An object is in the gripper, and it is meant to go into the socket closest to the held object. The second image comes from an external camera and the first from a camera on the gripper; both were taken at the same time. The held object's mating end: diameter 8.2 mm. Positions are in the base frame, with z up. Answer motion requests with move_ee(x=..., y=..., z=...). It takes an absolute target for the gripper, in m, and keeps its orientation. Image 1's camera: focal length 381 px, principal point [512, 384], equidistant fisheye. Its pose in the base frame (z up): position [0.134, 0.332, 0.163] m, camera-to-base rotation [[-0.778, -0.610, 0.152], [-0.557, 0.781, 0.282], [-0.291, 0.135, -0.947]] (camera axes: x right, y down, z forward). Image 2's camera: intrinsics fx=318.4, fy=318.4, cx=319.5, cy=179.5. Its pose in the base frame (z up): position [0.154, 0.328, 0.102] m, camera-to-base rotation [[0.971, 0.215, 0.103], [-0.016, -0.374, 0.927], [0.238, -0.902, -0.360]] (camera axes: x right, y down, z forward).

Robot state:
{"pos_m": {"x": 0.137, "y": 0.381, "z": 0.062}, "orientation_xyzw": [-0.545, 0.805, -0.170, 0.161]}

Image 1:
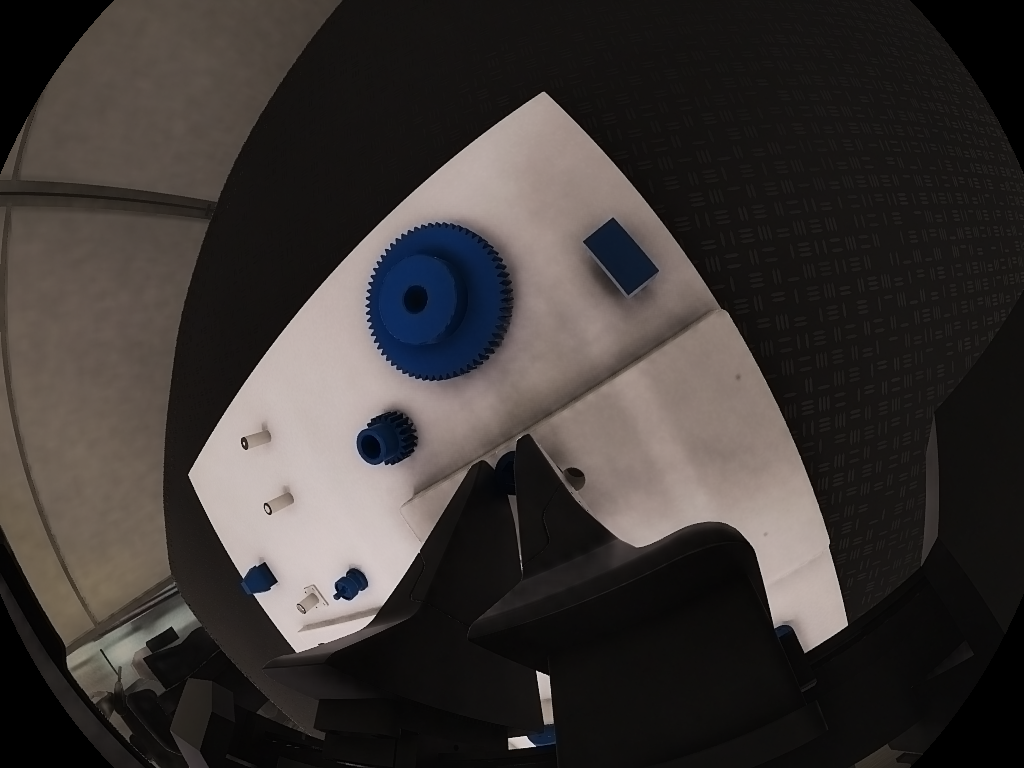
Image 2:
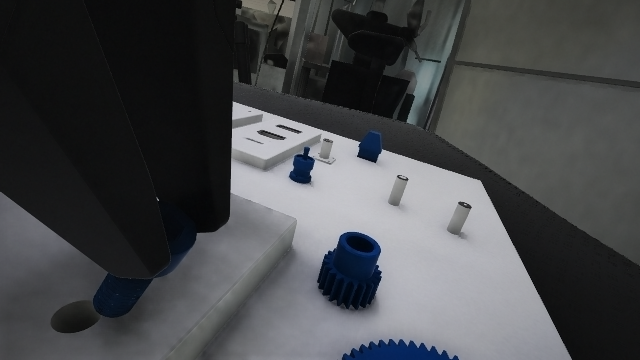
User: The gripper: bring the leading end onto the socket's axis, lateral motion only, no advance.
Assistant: move_ee(x=0.131, y=0.379, z=0.062)
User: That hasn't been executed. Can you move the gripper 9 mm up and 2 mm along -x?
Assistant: move_ee(x=0.135, y=0.381, z=0.071)
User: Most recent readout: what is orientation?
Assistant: [-0.545, 0.805, -0.170, 0.161]
